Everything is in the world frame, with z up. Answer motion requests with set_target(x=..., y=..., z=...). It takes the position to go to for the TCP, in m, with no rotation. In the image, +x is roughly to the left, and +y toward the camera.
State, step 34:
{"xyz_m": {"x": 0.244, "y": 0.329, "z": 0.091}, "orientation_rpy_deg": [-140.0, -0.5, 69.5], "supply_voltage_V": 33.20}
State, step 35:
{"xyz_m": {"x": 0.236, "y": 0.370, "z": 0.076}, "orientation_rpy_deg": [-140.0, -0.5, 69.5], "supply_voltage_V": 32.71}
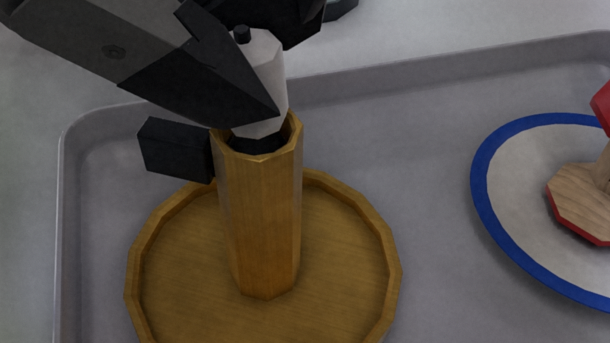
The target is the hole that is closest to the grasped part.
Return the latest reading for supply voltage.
32.71 V
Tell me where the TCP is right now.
{"x": 0.236, "y": 0.370, "z": 0.076}
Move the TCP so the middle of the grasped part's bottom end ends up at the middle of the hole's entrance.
set_target(x=0.236, y=0.370, z=0.073)
